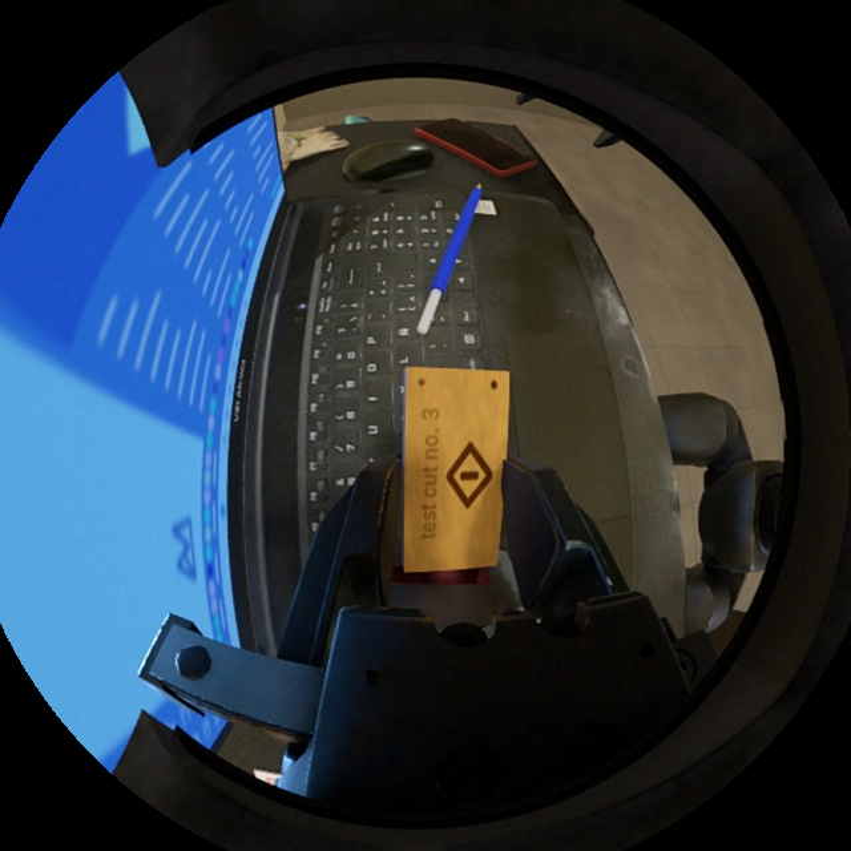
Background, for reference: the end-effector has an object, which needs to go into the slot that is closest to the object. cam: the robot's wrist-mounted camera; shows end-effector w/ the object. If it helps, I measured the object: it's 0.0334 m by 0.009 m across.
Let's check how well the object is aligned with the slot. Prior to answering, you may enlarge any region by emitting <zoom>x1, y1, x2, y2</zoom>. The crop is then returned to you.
<zoom>250, 300, 640, 690</zoom>
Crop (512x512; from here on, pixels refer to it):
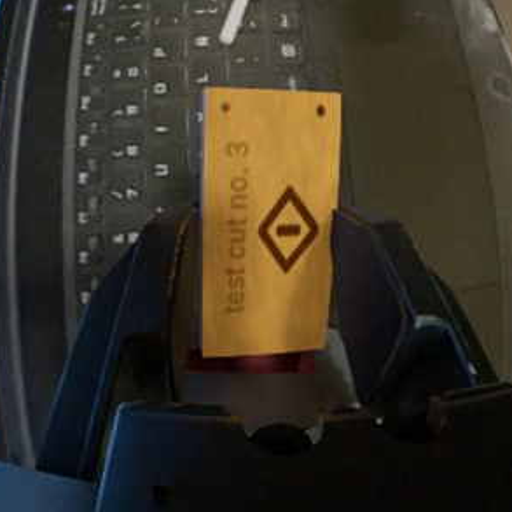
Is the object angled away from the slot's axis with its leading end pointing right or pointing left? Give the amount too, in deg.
right, 1°
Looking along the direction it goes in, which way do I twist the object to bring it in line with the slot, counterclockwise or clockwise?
Twist it 7° clockwise.
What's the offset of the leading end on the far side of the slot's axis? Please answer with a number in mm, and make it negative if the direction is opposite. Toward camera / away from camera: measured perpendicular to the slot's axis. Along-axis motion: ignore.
-1
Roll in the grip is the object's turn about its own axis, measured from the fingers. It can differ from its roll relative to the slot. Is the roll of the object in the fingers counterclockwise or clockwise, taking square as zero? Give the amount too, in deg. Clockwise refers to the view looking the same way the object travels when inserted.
counterclockwise, 9°
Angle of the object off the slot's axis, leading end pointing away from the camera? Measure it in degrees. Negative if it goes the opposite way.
-2
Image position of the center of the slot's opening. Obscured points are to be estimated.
(242, 361)
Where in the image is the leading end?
(261, 346)
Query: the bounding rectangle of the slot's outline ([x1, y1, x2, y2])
[177, 348, 308, 371]
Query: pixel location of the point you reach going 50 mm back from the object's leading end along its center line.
(270, 164)
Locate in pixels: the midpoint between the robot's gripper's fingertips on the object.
(267, 210)
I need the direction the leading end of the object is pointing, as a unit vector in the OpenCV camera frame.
[-0.02, 1.00, 0.10]
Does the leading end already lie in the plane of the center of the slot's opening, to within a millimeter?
no
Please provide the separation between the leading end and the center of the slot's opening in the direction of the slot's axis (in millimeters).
6 mm
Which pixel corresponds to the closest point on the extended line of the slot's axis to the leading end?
(243, 344)
